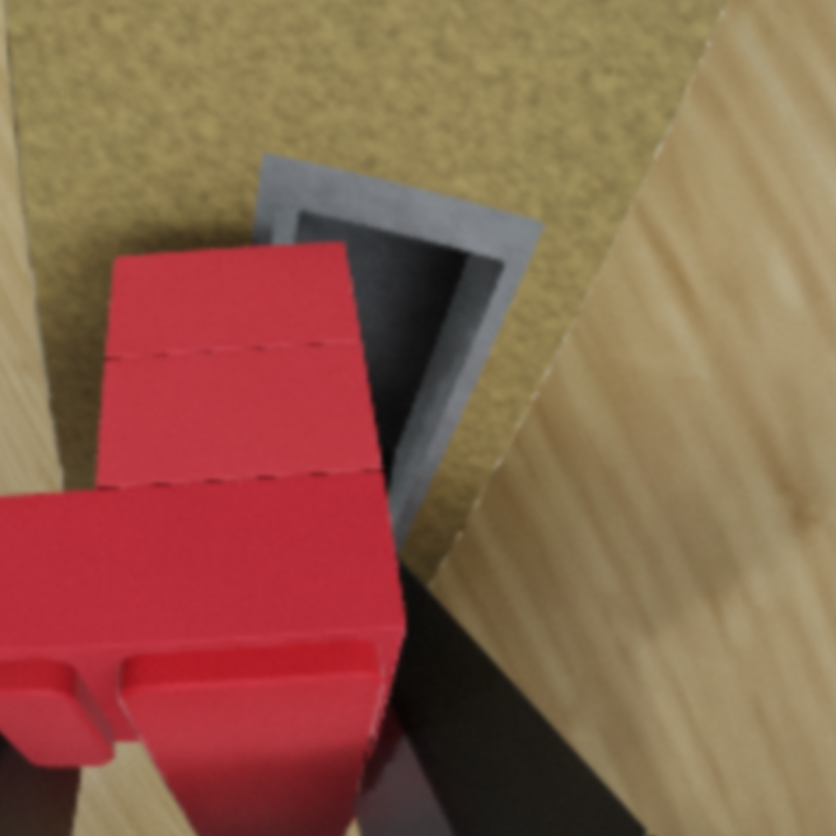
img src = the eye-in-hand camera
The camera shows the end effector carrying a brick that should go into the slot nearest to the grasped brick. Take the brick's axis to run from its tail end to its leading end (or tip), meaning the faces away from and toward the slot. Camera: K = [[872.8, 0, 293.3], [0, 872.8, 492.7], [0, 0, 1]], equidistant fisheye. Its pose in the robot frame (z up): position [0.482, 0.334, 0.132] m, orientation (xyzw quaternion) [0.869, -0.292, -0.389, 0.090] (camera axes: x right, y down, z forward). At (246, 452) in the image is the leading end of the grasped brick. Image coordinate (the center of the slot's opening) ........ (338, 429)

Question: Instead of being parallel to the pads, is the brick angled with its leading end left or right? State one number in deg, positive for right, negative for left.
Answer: -1

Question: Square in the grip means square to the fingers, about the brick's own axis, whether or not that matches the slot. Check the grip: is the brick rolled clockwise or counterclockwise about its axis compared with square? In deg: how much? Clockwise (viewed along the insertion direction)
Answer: Counterclockwise, 4°

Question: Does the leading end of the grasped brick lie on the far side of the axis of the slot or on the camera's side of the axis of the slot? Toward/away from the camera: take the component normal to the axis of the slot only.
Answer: Camera's side

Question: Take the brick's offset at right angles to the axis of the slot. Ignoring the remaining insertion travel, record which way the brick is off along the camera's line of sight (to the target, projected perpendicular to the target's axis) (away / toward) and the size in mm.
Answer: Toward, 2.8 mm

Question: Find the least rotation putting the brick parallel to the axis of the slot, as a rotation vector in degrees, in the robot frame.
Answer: [-14, -5, -5]

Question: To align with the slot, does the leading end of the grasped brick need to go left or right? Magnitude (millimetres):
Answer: Right, 7.8 mm

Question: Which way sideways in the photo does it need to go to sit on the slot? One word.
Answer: right

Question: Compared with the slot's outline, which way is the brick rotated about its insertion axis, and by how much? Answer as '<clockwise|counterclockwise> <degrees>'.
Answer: counterclockwise 8

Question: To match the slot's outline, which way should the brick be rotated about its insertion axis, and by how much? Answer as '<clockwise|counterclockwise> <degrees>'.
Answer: clockwise 8

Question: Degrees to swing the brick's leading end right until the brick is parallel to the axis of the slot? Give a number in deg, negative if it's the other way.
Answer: +16

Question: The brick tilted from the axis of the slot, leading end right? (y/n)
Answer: No

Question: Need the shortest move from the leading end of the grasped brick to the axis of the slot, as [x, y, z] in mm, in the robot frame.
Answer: [0.5, -6.7, -4.8]

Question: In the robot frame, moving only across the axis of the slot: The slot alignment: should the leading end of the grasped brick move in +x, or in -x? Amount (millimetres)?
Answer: +x, 0.5 mm

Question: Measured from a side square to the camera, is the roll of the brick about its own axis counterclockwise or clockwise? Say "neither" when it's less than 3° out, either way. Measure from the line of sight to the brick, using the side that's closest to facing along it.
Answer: neither
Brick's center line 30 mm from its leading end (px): (265, 784)
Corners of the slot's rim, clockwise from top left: (277, 204), (506, 261), (375, 570), (231, 536)
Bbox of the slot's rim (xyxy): [231, 204, 506, 570]
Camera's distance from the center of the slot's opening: 8.5 cm
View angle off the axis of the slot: 51°
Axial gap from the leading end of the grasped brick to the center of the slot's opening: 7.4 mm
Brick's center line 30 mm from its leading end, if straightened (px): (155, 773)
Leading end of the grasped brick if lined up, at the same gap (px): (324, 490)
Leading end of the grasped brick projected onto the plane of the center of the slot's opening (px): (264, 391)
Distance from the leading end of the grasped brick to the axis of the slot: 8.2 mm
